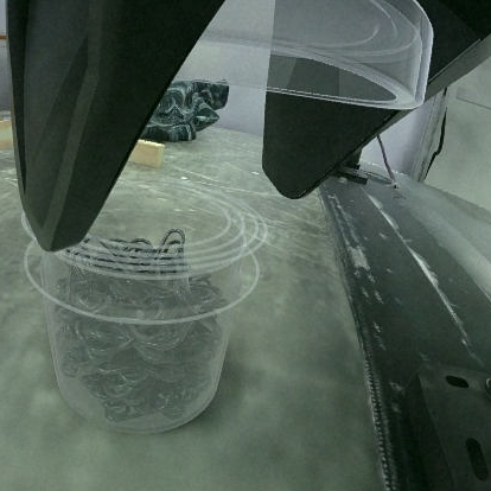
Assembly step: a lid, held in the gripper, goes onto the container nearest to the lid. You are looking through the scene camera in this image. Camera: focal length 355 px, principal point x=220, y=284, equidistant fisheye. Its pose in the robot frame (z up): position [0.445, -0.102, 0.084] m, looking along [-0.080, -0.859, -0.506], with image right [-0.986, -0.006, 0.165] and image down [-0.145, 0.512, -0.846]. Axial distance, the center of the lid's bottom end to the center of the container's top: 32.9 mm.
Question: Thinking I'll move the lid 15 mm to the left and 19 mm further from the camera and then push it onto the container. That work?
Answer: No. Swing the lid's top 2° to the right and 3° nearer to the camera, pivoting on its leading end. Then make that move, and guide it straight on.
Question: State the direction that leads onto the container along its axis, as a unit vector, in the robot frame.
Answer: [0.00, 0.00, -1.00]
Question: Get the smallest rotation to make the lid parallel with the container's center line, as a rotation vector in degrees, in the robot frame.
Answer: [-3, -2, 0]
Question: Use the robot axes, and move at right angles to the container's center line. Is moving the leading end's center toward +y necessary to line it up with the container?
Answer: No
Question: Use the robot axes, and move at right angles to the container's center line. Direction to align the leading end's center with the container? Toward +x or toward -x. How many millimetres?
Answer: +x, 16 mm
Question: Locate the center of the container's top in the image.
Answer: x=146, y=206
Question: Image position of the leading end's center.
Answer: x=242, y=74
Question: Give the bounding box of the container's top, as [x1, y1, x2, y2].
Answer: [43, 179, 246, 252]
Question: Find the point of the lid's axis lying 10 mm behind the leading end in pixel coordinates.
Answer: x=250, y=20
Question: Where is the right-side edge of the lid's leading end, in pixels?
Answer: x=393, y=109
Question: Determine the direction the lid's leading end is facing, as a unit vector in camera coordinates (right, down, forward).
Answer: [-0.13, 0.88, 0.46]
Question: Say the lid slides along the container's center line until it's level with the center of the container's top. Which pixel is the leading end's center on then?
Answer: x=211, y=246
